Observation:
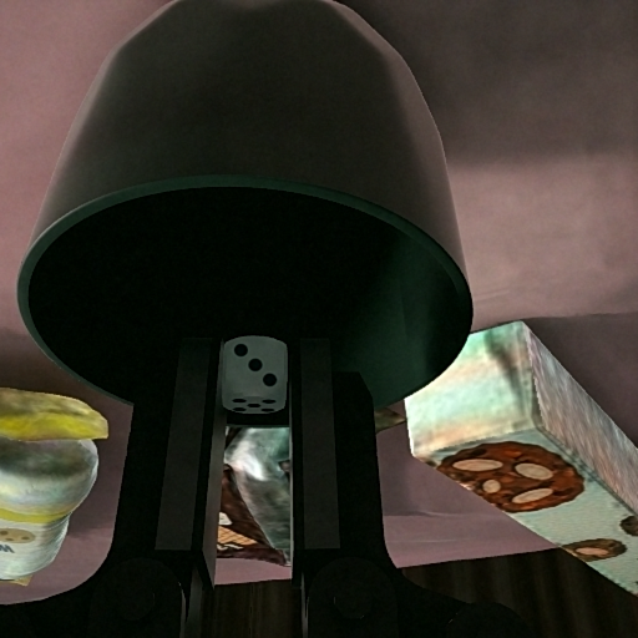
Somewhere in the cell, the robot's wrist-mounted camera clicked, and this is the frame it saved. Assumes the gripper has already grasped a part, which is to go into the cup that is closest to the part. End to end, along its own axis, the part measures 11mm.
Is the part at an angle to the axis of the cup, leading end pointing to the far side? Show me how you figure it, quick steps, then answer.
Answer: If it were straight, the part would be seen about 59° from end-on
It's seen about 69° from end-on
Its rear end leans 69 - 59 = 10° to the far side, so its leading end points to the near side
Answer: no

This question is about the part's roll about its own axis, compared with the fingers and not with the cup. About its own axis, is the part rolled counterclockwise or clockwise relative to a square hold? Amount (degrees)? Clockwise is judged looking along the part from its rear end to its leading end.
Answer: 3° clockwise

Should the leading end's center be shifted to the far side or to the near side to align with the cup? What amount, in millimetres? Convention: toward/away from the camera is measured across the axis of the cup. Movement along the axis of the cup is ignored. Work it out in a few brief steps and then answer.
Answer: Leading end at [255, 346], cup at [249, 334]
Gap along the axis ≈ 1.8 mm
Pushed straight in, it lands at [256, 337]
Its miss has a component of 2.7 px to the far side
Scale that way ≈ 3.03 px/mm
Offset = 2.7 / 3.03 = 0.9 mm
Answer: 0.9 mm to the near side

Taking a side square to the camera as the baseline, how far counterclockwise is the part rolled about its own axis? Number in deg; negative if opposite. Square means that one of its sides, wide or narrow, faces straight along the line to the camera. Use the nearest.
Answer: 0

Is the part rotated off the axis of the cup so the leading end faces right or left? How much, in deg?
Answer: 2° left

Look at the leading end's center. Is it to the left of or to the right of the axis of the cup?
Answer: right

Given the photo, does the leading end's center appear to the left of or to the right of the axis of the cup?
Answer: right
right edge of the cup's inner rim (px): [454, 346]
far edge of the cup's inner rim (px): [244, 424]
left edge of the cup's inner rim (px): [33, 322]
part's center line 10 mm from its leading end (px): [254, 401]
